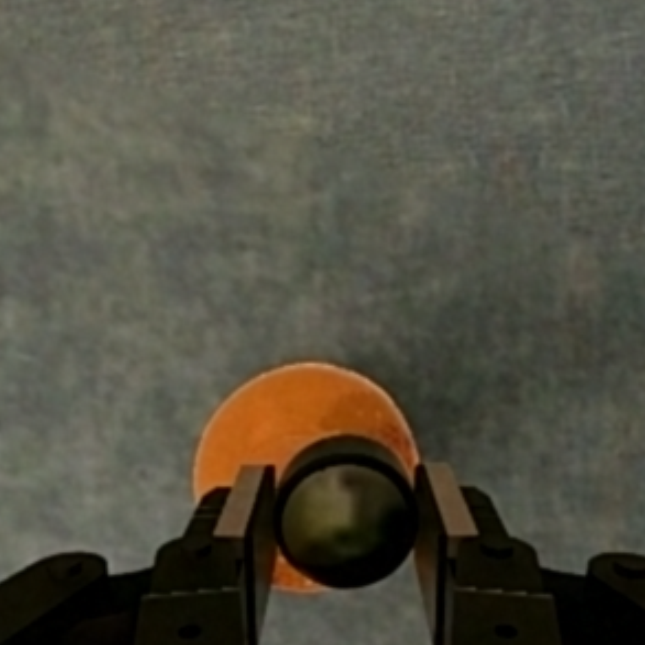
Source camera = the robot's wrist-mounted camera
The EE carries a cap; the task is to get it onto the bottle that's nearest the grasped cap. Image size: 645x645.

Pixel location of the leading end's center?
(345, 497)

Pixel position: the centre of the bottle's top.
(295, 494)

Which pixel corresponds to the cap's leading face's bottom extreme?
(345, 560)

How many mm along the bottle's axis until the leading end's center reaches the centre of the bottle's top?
Hard to tell when looking along the axis: about 0 to 18 mm. A side view would settle it.

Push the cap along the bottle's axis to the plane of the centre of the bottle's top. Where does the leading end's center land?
(345, 495)

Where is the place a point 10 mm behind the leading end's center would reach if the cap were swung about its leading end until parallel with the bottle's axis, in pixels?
(344, 503)

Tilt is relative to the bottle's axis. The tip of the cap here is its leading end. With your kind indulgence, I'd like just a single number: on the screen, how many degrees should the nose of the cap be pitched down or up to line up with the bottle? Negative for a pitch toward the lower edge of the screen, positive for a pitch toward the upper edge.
-15.5°

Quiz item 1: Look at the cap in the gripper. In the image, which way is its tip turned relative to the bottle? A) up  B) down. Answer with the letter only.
A
